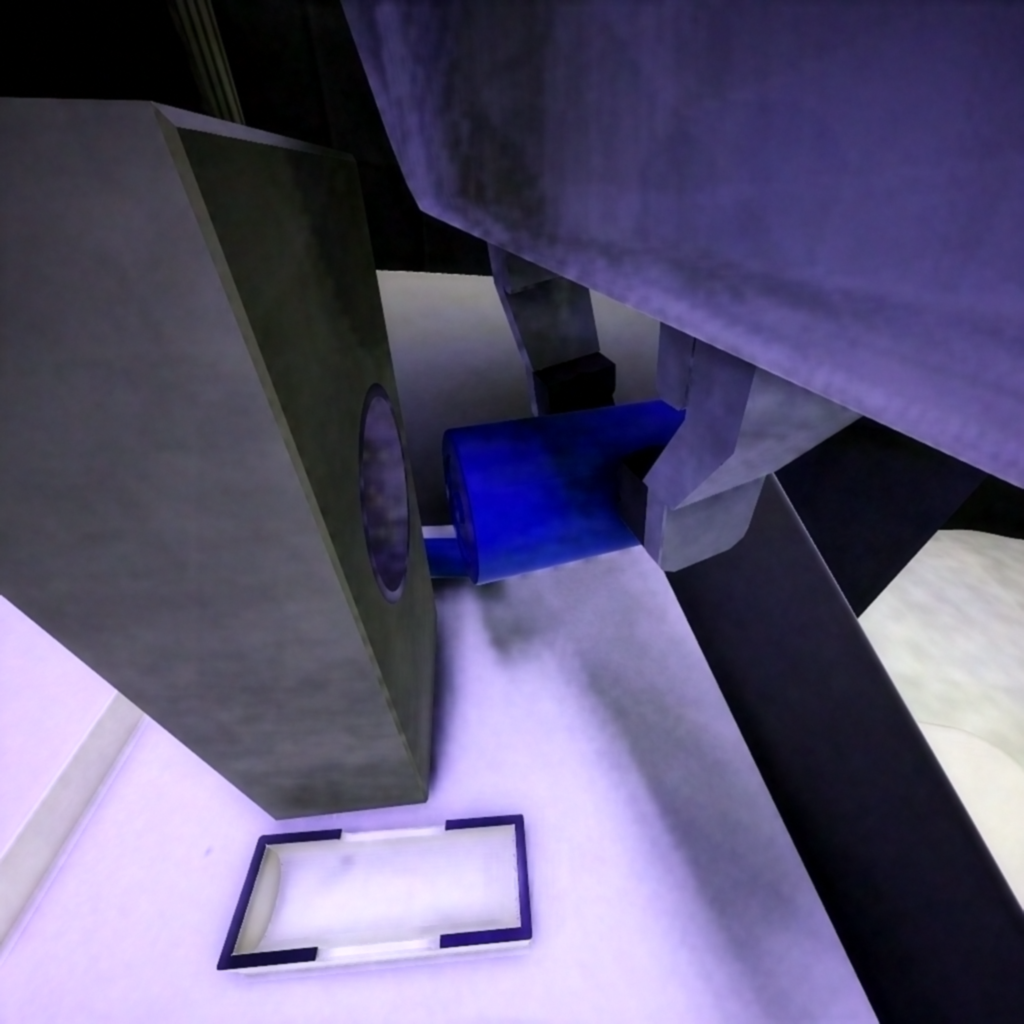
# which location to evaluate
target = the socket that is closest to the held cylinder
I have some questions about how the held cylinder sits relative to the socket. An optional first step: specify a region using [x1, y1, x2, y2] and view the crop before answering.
[200, 320, 690, 810]
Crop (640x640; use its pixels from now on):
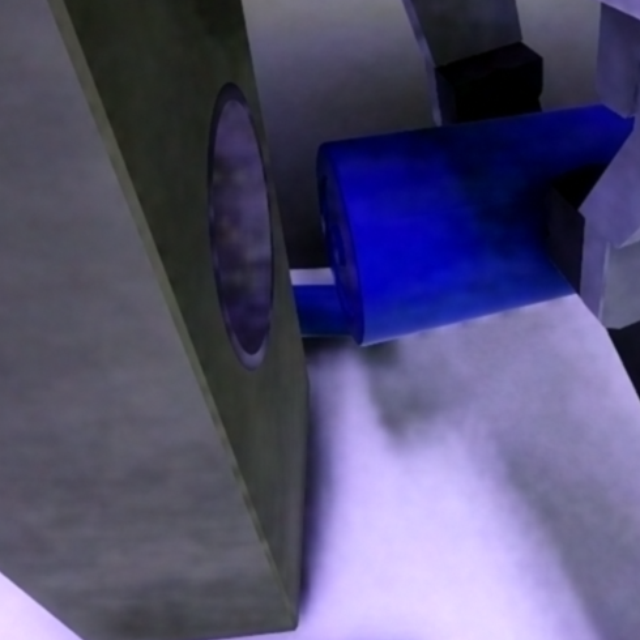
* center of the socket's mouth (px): (248, 229)
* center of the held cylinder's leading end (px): (334, 247)
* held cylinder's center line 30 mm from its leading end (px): (500, 215)
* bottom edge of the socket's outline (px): (257, 353)
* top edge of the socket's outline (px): (240, 103)
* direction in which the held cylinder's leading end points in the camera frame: [-0.95, 0.19, -0.25]
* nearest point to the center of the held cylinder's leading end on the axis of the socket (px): (329, 224)
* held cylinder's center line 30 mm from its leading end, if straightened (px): (514, 236)
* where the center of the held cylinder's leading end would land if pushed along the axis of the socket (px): (262, 251)
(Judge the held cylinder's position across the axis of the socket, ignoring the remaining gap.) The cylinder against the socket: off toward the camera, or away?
away
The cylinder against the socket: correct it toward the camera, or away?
toward the camera
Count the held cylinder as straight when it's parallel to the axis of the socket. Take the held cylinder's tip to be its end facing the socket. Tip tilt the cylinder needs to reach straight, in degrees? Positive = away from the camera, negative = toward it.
+10°
